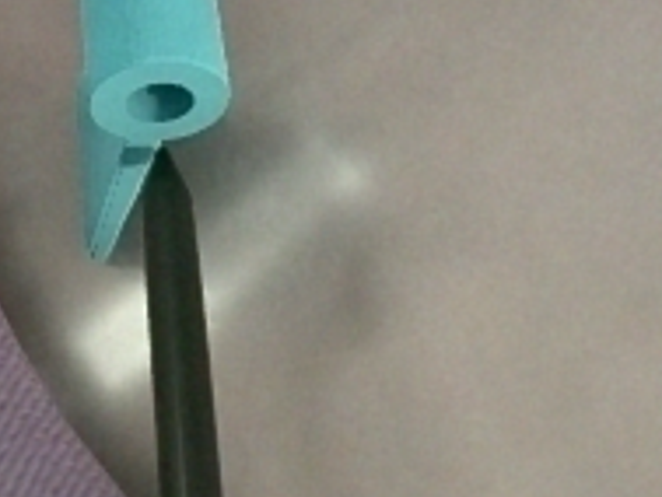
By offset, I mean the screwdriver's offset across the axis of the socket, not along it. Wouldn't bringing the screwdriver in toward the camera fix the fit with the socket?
Yes

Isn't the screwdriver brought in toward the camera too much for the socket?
No

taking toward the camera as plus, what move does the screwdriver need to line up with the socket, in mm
+9 mm

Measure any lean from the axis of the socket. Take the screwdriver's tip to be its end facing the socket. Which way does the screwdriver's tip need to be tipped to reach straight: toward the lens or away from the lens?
Toward the lens, by 12°.
